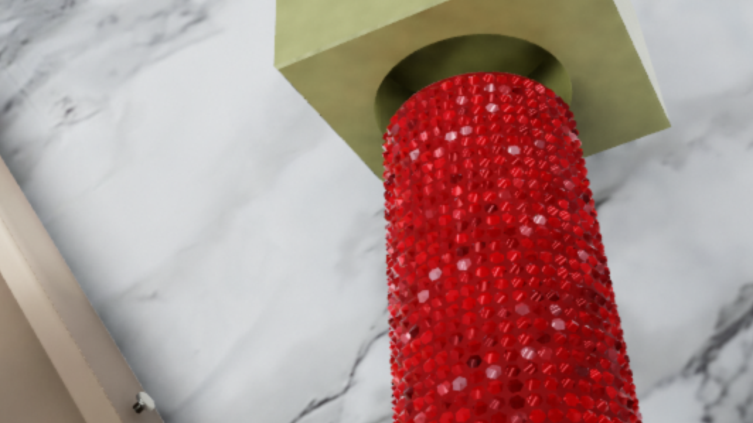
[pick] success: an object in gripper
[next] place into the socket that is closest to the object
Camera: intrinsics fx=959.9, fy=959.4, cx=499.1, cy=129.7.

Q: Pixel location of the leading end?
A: [478, 132]
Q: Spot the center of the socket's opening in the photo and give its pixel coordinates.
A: [474, 105]
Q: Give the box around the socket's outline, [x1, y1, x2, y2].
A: [374, 34, 572, 166]
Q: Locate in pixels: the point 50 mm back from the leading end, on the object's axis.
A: [507, 355]
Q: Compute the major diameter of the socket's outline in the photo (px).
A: 198 px
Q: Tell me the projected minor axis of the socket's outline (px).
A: 131 px
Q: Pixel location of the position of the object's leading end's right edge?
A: [571, 119]
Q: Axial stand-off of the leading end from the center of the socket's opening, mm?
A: 5.4 mm
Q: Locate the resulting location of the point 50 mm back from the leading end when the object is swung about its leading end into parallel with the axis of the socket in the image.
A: [510, 356]
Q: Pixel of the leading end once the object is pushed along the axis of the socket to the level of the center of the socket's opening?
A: [476, 112]
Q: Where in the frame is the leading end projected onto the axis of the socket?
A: [476, 125]
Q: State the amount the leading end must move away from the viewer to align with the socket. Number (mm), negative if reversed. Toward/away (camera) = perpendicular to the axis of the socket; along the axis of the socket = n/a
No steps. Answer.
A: -2.2
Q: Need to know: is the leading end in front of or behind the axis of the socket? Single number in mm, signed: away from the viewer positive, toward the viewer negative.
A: +2.2
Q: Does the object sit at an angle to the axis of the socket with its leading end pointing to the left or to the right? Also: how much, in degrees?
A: Right, 1 degree
